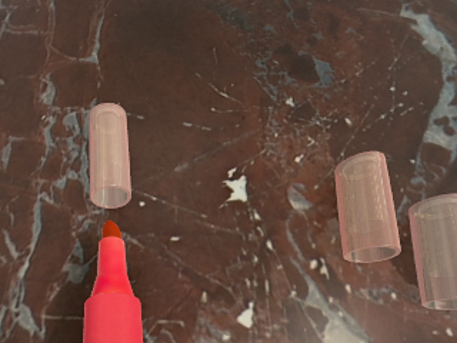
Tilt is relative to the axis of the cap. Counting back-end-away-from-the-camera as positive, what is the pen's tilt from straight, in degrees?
-10 degrees
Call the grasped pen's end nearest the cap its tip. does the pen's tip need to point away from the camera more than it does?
no
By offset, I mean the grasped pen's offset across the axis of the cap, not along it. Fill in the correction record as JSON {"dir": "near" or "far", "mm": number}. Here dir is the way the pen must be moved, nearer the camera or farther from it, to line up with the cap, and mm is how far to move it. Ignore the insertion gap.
{"dir": "far", "mm": 8.1}
